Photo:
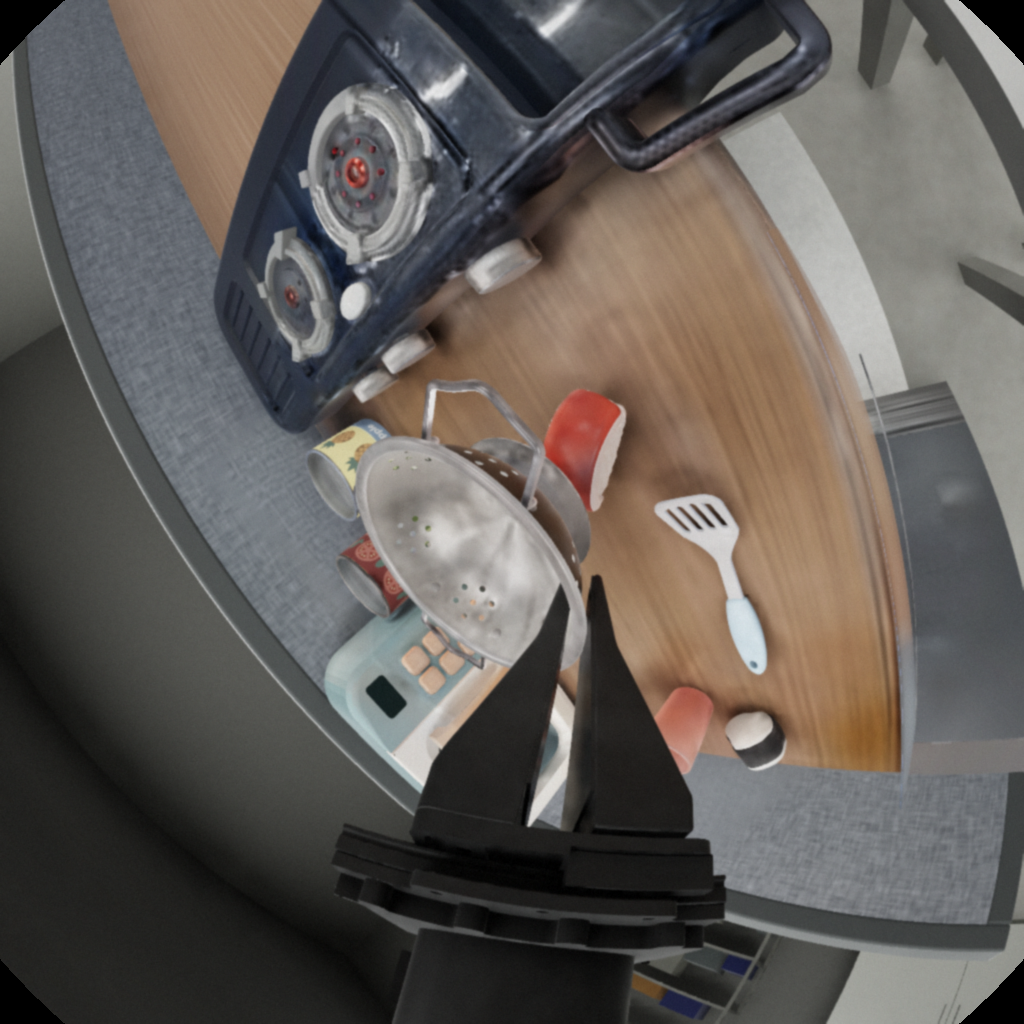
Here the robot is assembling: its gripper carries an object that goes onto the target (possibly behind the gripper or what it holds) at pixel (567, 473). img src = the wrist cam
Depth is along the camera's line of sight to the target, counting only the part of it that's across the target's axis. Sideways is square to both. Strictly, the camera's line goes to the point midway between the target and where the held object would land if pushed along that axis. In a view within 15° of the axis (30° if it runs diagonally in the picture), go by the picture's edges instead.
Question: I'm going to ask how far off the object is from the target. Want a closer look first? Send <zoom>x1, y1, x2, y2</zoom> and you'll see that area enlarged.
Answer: <zoom>420, 400, 650, 630</zoom>
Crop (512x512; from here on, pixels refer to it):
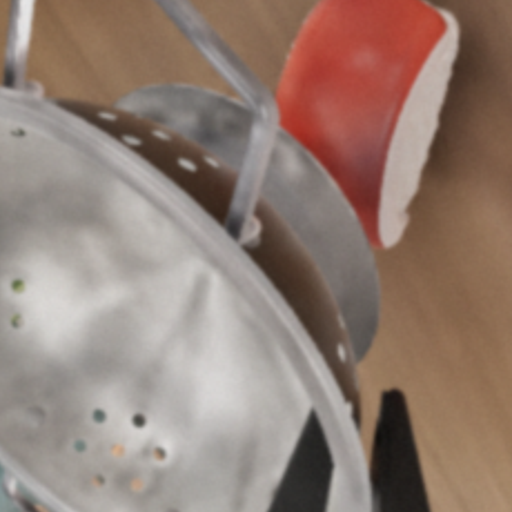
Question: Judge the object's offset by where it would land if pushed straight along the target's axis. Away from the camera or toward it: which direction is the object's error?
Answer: Toward the camera.
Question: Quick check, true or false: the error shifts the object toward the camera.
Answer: True
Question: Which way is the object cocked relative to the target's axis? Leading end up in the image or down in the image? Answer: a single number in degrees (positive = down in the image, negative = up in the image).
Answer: -0.2
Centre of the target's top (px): [328, 163]
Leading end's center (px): [226, 242]
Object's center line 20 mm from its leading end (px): [153, 312]
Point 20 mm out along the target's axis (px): [272, 218]
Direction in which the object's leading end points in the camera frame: [0.59, -0.55, 0.59]
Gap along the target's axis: 3.51 cm
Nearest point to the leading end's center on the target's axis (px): [224, 264]
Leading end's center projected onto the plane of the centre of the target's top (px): [331, 142]
